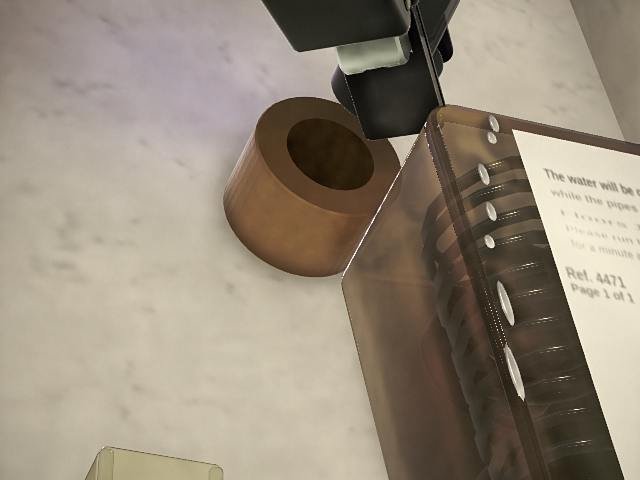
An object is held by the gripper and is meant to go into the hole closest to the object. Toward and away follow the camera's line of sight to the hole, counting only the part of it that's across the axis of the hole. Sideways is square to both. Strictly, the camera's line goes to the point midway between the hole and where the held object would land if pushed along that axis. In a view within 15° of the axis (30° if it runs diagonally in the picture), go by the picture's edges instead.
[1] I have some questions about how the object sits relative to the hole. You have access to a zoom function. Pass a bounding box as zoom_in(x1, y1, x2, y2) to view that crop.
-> zoom_in(170, 0, 460, 290)
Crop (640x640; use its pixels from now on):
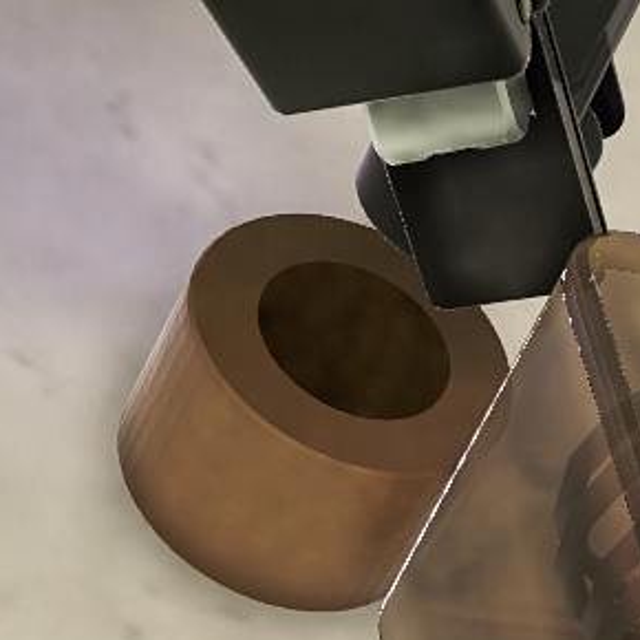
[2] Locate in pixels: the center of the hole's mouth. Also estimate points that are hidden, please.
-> (354, 339)
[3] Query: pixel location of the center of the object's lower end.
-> (451, 214)
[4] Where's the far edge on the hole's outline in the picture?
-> (388, 280)
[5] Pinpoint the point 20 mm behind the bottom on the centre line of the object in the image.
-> (515, 86)
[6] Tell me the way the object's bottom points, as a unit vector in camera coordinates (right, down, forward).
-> [-0.35, 0.69, 0.63]
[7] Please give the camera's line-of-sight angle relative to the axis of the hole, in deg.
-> 49
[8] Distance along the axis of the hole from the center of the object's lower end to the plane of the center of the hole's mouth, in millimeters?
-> 24 mm
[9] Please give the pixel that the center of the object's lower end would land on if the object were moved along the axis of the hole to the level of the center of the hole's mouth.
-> (376, 345)
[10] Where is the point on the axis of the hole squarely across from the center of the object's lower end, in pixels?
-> (428, 208)
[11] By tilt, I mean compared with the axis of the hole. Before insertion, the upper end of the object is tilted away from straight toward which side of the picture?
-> Left
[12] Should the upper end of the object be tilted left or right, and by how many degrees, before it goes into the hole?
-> Right, 3 degrees
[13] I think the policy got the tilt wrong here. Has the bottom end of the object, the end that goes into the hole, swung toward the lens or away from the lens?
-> toward
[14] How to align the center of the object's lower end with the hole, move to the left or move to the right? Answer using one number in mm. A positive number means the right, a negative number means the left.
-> -3
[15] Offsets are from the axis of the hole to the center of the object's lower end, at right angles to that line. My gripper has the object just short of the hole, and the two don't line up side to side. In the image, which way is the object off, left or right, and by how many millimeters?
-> Right, 3 mm
